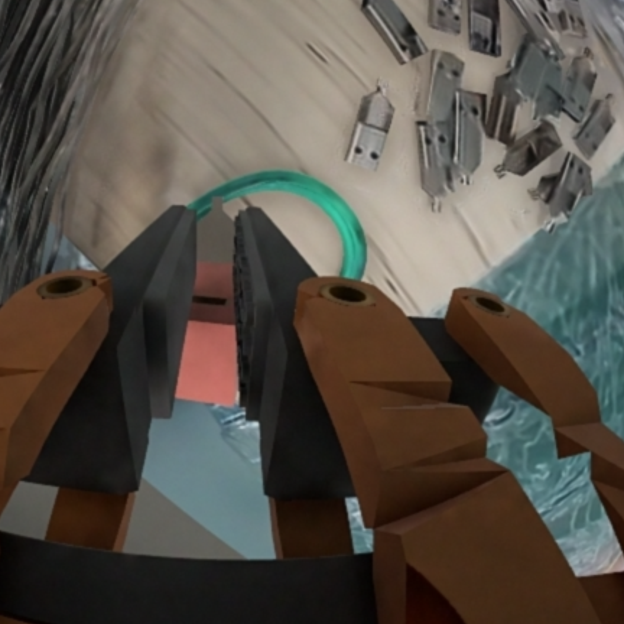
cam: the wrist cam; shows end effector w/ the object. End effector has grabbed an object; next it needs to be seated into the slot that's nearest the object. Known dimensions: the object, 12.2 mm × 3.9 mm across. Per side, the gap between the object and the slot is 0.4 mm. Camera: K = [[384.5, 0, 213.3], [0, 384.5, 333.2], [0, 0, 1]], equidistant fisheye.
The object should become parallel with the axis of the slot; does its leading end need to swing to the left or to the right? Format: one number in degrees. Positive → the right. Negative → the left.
2

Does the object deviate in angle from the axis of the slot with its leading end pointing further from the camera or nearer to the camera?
Nearer

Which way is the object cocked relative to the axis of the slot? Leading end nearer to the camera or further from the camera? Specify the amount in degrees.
17° nearer

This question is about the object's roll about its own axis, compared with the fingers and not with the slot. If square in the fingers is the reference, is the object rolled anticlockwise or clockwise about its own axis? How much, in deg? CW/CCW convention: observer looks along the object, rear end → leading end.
11° clockwise

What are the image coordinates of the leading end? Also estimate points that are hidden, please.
(214, 262)

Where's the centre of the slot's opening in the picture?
(203, 300)

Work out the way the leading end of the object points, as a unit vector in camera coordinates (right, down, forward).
[-0.03, 0.98, 0.21]

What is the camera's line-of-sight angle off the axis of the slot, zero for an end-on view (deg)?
65

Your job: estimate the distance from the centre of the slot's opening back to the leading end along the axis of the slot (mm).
12

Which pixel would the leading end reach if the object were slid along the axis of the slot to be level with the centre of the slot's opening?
(214, 299)

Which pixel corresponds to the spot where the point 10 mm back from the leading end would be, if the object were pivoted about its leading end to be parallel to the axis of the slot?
(214, 228)
